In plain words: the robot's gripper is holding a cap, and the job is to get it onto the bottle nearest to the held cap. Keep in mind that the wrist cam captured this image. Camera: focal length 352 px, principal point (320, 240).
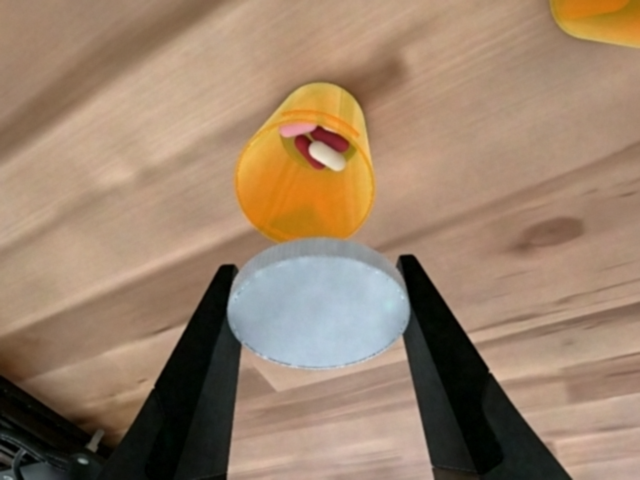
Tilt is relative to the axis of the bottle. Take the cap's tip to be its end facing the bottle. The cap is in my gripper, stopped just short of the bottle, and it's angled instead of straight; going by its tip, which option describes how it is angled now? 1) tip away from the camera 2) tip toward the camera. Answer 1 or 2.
2
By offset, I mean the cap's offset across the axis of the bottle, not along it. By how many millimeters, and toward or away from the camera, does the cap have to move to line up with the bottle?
19 mm toward the camera.
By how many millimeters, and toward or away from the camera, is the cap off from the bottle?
19 mm away from the camera.
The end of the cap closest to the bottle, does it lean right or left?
It leans left.
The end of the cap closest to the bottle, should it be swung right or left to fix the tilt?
It should be swung right.
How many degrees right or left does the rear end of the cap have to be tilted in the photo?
7° left.
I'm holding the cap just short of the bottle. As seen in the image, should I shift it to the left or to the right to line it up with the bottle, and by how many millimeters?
To the left, 10 mm
